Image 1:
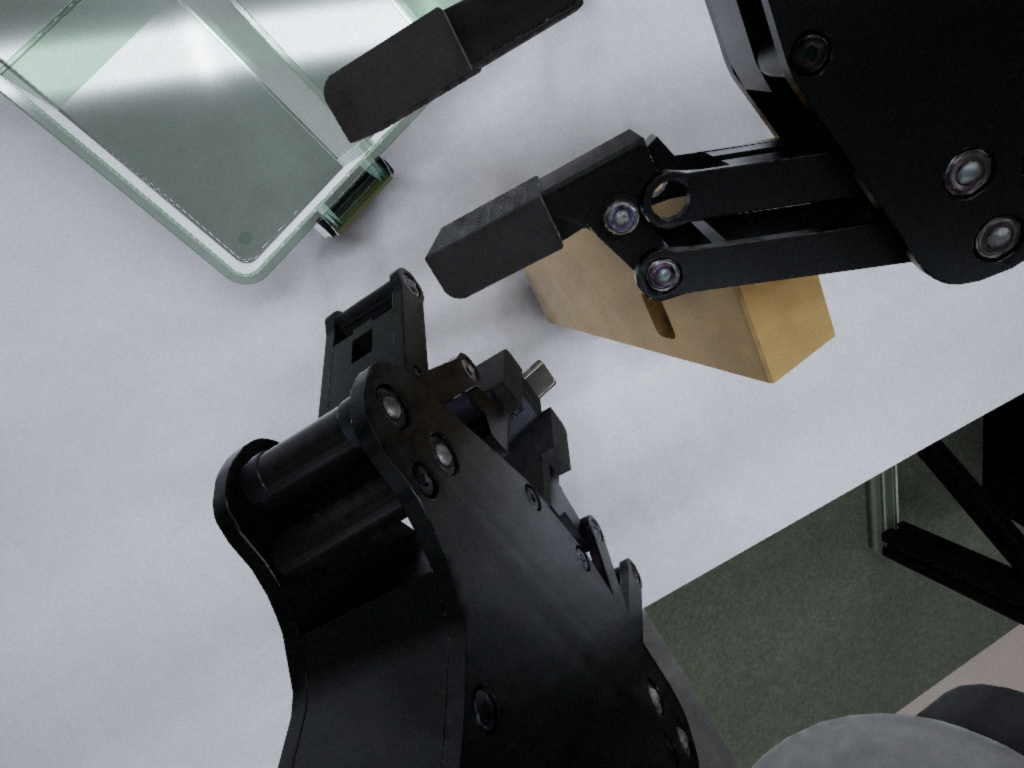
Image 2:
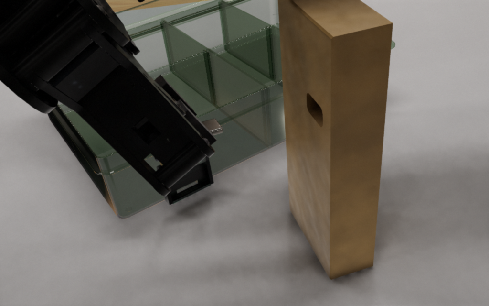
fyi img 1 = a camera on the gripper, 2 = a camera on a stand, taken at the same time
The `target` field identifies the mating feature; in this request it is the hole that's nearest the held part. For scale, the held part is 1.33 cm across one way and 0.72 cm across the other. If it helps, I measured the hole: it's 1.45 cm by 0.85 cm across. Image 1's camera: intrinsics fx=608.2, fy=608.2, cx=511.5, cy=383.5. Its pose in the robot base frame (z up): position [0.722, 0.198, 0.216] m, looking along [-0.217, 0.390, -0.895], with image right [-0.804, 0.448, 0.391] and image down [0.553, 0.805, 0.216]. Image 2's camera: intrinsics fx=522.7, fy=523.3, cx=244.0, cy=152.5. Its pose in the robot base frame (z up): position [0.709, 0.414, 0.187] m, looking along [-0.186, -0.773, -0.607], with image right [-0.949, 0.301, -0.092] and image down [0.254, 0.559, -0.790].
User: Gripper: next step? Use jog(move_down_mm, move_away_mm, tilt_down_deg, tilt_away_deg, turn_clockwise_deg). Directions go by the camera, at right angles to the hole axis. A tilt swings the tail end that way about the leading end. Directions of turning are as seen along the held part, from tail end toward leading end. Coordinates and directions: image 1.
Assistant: jog(4.6, 2.5, -8, -1, -1)
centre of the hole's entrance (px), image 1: [658, 315]
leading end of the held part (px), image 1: [547, 371]
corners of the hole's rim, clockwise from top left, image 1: [639, 291], [658, 293], [677, 340], [658, 335]
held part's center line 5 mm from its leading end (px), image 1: [533, 384]
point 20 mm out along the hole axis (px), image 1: [601, 355]
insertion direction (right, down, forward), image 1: [0.80, -0.55, 0.22]
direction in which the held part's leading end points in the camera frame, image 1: [0.72, -0.66, 0.21]
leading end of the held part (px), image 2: [219, 125]
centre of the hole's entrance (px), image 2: [314, 109]
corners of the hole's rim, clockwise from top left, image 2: [306, 90], [322, 109], [322, 129], [306, 109]
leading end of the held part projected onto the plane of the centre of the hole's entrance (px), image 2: [308, 102]
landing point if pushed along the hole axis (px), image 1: [652, 298]

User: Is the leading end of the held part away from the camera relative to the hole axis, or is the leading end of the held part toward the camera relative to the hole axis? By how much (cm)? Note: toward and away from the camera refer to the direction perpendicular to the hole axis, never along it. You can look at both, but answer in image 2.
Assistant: away, 0.4 cm

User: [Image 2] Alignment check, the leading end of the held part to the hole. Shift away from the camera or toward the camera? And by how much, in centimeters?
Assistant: toward, 0.4 cm

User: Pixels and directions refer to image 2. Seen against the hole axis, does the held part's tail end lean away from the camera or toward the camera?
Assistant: toward

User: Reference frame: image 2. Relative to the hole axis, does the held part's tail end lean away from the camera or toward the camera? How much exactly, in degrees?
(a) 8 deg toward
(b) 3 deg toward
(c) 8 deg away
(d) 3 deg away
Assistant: a
